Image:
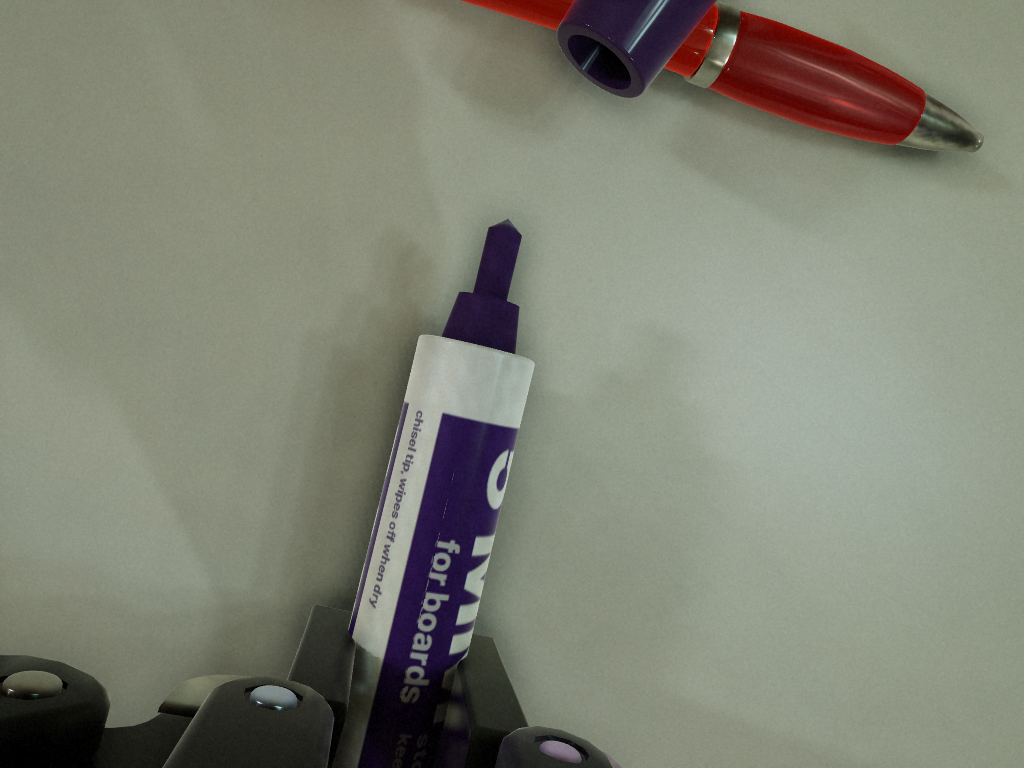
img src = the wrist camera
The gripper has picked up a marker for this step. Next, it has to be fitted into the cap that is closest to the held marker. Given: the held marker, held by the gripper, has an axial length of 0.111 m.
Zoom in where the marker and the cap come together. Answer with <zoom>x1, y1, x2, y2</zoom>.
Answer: <zoom>230, 0, 800, 570</zoom>
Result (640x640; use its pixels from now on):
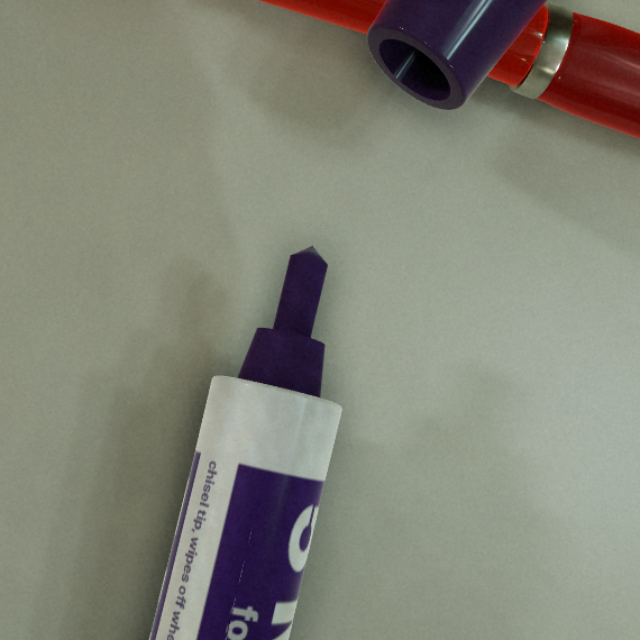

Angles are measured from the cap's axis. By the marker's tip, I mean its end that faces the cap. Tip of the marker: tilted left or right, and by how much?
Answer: Left by 21°

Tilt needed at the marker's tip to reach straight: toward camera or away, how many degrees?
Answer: Toward, 4°
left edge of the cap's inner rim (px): [379, 43]
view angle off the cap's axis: 67°

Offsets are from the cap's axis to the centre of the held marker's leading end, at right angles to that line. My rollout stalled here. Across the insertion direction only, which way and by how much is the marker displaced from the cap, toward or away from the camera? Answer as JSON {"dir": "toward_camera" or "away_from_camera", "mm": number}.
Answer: {"dir": "toward_camera", "mm": 3.1}

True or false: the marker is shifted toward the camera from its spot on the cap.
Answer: True
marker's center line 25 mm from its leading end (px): [267, 436]
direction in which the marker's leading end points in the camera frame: [0.23, -0.97, 0.01]
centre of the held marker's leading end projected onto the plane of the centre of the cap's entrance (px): [432, 71]
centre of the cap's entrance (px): [414, 70]
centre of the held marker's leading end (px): [312, 245]
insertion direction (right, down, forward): [0.57, -0.82, 0.00]
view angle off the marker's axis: 77°
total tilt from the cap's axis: 21°
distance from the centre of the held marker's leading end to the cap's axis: 3.7 mm
